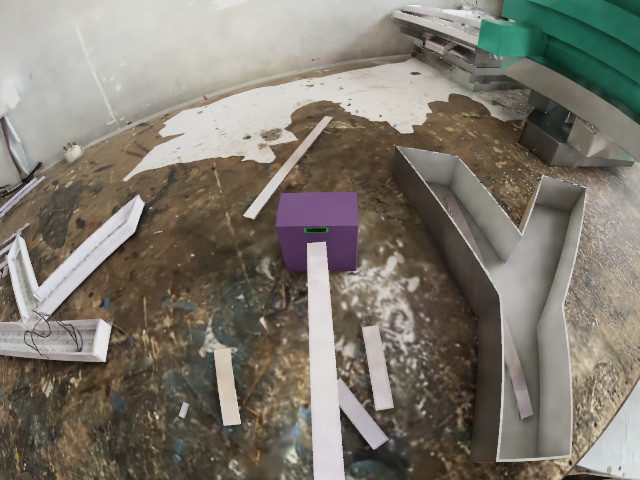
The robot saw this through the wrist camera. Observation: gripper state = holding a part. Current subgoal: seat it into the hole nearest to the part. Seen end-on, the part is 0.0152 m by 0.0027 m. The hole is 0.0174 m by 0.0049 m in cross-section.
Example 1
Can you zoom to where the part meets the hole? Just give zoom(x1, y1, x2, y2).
zoom(230, 160, 370, 300)
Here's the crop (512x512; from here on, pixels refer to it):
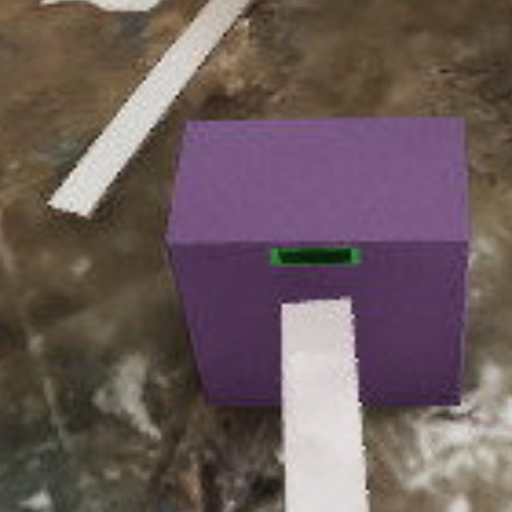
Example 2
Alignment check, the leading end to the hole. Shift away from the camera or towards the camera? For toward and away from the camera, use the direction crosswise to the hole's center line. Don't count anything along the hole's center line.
Away
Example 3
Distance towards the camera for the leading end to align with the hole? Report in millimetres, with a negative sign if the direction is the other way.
-8.8
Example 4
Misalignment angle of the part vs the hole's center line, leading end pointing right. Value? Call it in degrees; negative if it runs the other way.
-4
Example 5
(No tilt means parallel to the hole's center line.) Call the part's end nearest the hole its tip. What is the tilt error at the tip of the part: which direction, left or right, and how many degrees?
Left, 4°
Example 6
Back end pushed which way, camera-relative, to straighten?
Away from the camera.
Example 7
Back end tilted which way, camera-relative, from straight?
Toward the camera.
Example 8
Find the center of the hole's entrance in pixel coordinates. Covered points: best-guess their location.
(315, 256)
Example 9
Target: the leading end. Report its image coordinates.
(316, 305)
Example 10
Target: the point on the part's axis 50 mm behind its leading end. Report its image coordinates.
(325, 484)
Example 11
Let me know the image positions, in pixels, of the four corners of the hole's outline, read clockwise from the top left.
(278, 250), (350, 249), (351, 262), (280, 263)
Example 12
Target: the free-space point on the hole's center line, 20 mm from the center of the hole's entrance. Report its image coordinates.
(311, 322)
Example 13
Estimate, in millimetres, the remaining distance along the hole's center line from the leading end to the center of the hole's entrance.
22.0 mm
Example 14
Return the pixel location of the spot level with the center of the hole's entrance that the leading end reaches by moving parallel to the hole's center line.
(320, 232)
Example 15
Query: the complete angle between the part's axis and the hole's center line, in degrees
10°
